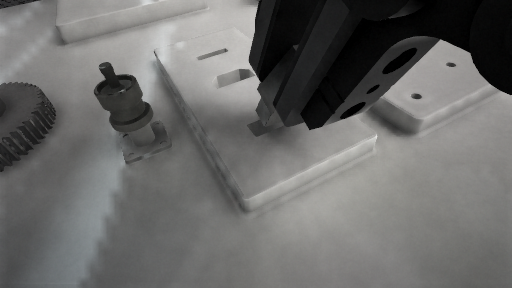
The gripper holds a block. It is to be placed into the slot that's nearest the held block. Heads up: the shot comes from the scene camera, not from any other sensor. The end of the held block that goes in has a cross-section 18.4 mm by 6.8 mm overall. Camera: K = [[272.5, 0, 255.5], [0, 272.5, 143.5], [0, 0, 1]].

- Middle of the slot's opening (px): x=275, y=120
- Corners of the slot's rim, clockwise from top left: x=246, y=124, x=292, y=106, x=303, y=116, x=256, y=136
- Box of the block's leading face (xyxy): [255, 98, 309, 127]
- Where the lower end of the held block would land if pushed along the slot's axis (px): x=283, y=125
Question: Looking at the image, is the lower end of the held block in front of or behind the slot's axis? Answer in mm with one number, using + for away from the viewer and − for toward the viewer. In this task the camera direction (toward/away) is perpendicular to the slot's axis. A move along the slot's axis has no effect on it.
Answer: -3
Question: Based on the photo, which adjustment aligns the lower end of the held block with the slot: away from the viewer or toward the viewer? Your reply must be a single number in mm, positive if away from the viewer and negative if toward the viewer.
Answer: 3
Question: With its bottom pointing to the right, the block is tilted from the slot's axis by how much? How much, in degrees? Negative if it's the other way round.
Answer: -20
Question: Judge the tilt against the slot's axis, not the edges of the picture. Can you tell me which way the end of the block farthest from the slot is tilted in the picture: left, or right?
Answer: Right
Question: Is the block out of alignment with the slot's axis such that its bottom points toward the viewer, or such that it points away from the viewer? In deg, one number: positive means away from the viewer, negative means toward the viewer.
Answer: 17
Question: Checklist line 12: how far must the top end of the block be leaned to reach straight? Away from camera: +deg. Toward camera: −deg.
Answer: 17°
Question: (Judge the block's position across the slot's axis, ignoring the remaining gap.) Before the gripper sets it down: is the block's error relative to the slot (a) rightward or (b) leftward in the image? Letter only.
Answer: a
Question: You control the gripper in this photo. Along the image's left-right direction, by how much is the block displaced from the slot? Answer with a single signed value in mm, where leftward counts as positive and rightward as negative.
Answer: -3 mm
